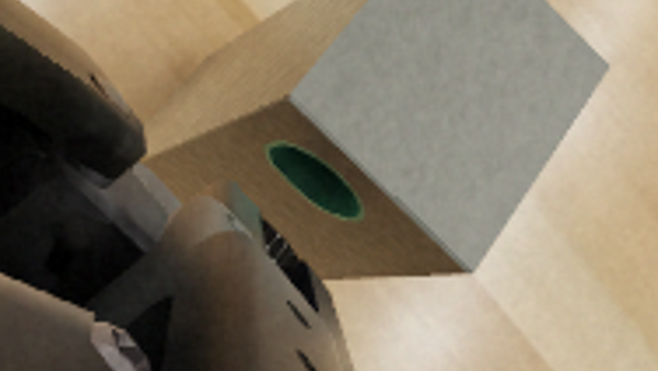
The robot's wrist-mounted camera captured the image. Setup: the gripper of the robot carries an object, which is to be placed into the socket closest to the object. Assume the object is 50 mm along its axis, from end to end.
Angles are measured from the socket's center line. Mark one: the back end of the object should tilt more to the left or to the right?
right
